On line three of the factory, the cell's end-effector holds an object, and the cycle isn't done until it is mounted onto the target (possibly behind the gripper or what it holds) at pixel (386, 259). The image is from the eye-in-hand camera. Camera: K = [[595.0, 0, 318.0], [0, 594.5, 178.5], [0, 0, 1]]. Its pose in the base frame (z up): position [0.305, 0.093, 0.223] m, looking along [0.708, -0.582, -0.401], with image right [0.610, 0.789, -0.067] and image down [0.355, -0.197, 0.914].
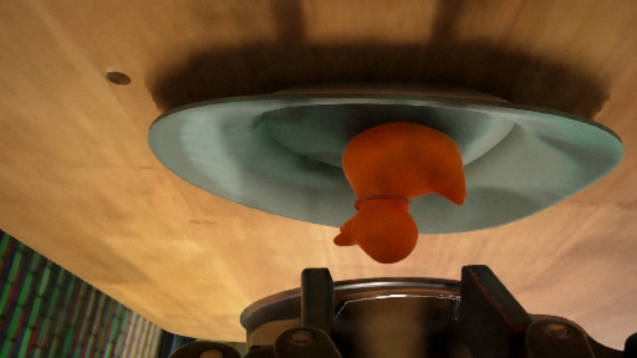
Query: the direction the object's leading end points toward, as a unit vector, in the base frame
[-0.03, -0.11, -0.99]
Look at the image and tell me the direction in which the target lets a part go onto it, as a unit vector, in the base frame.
[0.00, 0.00, -1.00]
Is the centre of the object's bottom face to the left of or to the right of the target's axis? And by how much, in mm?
5 mm left
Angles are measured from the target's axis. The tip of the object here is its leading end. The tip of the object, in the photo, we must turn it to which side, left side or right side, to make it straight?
right
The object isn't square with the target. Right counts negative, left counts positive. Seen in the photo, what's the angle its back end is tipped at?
-6.2°
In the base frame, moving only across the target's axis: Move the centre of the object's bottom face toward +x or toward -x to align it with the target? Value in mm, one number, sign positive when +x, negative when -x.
1
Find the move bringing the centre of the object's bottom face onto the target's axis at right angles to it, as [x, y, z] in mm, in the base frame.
[1.2, 5.0, 0.0]
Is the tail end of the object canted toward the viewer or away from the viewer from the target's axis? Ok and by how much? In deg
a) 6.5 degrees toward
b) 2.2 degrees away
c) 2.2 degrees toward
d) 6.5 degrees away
c
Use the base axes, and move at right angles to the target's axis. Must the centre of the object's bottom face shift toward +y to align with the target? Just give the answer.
yes
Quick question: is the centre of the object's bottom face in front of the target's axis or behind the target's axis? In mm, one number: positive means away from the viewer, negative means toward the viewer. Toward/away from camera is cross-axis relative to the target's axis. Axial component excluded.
2
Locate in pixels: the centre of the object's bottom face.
x=372, y=314
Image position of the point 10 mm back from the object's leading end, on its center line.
x=374, y=342
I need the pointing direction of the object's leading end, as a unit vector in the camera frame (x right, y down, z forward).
[-0.04, -0.89, 0.44]
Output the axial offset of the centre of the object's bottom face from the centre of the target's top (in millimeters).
20
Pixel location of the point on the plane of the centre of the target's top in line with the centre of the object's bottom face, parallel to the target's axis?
x=373, y=260
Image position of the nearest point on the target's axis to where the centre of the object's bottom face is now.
x=385, y=314
